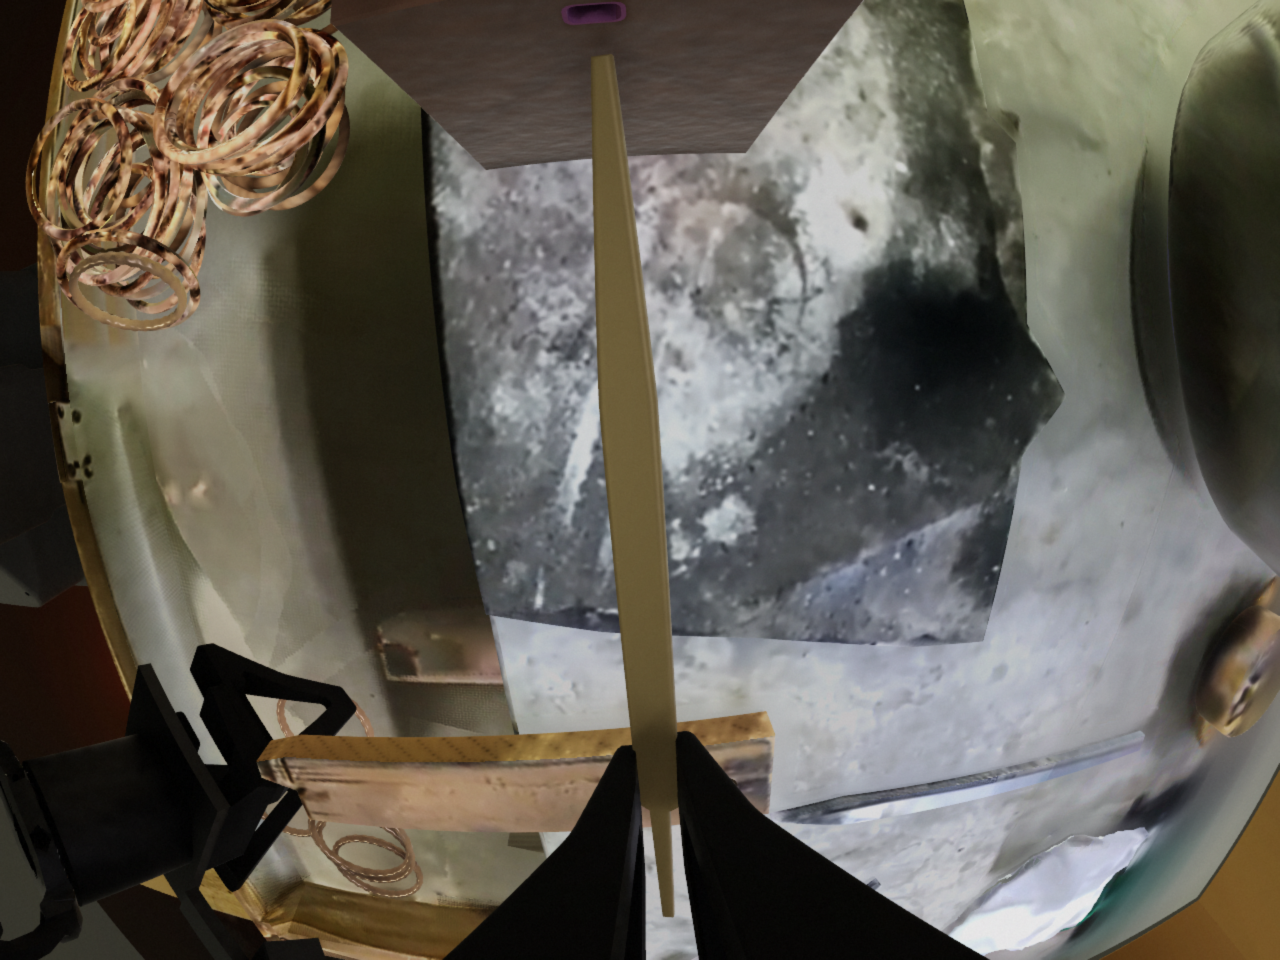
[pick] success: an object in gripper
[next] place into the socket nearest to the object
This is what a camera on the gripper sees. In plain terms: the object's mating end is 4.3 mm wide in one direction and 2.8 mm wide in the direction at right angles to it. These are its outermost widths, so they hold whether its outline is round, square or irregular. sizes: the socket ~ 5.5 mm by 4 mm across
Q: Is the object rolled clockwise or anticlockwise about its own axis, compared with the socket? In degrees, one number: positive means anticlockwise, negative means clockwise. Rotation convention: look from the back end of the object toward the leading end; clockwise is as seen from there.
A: +11.2
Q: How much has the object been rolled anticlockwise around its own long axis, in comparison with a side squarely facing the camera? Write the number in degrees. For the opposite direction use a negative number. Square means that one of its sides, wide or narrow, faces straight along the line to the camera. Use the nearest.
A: +11.9
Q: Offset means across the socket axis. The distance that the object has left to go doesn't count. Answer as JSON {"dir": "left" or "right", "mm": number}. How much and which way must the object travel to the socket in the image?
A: {"dir": "left", "mm": 0.6}
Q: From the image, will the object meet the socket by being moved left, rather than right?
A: Yes
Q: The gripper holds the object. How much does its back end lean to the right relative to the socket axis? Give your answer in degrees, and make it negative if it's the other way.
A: +0.8
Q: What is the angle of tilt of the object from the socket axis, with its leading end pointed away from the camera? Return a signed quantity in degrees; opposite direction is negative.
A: -8.5
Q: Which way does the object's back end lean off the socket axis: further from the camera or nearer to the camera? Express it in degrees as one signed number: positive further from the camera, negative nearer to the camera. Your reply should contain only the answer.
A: +8.5
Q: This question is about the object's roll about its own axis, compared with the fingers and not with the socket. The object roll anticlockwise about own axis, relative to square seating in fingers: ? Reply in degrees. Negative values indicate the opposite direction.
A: +11.9
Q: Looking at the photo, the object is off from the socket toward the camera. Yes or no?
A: No
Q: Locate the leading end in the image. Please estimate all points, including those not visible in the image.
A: (602, 56)
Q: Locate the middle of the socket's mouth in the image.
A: (594, 13)
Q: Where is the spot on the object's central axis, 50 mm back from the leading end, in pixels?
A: (632, 461)
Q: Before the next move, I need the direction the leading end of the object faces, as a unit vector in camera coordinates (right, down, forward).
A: [-0.07, -0.91, -0.40]
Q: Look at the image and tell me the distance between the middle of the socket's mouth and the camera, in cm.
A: 6.9 cm
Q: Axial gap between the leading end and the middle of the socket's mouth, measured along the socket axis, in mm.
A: 1.8 mm
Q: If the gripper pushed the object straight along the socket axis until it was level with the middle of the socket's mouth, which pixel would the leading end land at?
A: (601, 43)
